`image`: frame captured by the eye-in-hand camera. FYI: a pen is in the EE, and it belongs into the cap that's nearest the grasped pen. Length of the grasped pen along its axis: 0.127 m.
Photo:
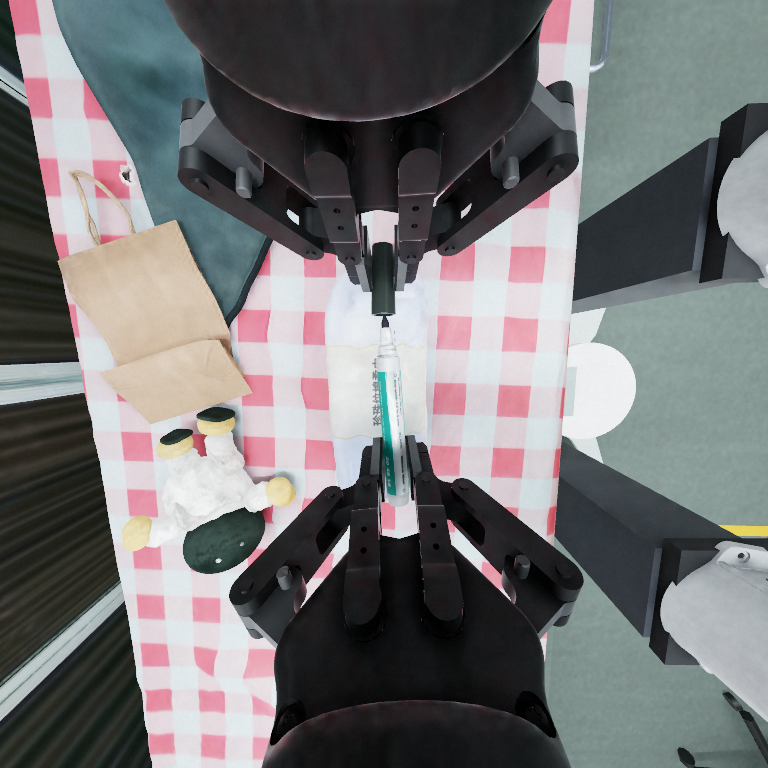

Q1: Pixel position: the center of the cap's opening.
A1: [383, 314]
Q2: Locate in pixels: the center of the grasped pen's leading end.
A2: [384, 316]
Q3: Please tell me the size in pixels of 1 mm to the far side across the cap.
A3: 0.2
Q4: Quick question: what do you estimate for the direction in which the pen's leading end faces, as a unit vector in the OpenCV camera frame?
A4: [-0.08, -0.99, -0.10]
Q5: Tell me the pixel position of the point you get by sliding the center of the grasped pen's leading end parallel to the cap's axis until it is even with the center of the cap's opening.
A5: [384, 314]
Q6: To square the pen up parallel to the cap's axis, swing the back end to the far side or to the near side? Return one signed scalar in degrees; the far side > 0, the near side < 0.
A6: +2
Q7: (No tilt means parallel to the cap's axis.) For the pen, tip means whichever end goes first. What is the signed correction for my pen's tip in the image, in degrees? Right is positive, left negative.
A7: 4°
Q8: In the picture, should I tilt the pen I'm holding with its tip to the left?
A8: No
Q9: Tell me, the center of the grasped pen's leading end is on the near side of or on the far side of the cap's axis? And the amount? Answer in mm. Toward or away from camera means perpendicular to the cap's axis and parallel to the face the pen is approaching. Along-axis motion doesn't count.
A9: Unclear from this view: probably between 18.0 mm to the near side and 4.0 mm to the far side. I'd look again from closer, or from another side.
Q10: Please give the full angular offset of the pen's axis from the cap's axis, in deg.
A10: 4
